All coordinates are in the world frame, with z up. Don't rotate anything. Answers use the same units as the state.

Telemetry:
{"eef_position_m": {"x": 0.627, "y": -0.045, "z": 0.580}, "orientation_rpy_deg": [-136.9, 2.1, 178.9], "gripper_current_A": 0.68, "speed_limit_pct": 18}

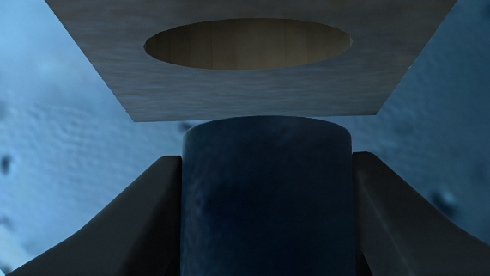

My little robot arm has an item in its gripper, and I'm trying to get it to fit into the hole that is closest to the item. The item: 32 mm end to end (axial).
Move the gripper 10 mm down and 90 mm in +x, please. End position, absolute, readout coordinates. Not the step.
{"x": 0.717, "y": -0.045, "z": 0.570}
